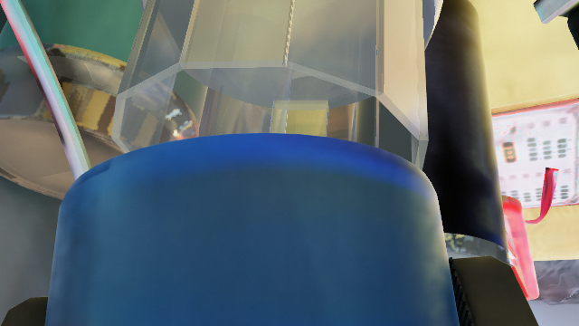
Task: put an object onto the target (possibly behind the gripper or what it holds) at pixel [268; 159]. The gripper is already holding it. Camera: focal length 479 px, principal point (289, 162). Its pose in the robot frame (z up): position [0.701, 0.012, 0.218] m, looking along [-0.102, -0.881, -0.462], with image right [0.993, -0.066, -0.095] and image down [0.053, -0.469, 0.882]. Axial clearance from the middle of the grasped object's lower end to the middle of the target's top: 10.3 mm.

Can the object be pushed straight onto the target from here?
Not yet. Tilt the object's tail end 9° left, pivoting on its leading end. Shift the object 1 mm right and 3 mm to the near side. Then guide it straight on.

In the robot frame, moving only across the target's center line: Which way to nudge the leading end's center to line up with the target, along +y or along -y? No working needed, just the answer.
+y

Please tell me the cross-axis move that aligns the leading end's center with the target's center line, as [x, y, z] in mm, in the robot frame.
[1.7, 3.0, 0.0]

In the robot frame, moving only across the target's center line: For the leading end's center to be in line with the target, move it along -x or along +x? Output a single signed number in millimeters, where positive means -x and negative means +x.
-2

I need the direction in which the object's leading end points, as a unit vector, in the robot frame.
[-0.15, 0.05, -0.99]

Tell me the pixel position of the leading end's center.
(254, 218)

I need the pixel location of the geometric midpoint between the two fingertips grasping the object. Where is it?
(259, 300)

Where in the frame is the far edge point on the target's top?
(260, 214)

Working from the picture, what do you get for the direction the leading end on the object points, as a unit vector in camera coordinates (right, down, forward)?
[-0.06, -0.90, 0.43]

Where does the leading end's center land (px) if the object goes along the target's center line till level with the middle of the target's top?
(261, 166)
